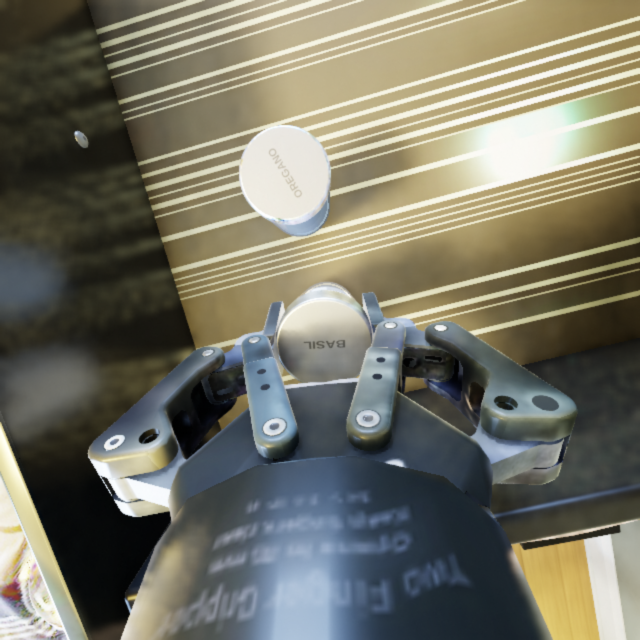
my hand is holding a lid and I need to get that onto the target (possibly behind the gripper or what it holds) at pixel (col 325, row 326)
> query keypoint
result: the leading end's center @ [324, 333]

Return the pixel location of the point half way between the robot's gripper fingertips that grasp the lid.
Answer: [324, 312]
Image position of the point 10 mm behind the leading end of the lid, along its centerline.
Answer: [324, 342]
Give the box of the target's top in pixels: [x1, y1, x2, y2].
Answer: [287, 288, 363, 363]
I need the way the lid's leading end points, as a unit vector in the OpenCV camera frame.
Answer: [0.03, -0.35, 0.94]
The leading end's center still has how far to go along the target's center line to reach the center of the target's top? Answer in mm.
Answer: Unclear from nearly end-on: about 17 to 37 mm. A side view would settle it.
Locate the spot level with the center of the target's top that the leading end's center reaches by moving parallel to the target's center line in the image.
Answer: [325, 326]
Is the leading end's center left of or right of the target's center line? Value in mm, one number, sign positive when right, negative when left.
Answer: 0.1
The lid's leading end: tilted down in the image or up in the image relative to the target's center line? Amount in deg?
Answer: up, 12°
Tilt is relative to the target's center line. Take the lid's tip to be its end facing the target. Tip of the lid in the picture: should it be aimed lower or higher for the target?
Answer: lower
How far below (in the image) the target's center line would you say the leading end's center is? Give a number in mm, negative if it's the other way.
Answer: 0.0
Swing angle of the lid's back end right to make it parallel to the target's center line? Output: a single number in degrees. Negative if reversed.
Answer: 0
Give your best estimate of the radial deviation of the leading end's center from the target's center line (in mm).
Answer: 0.1 mm
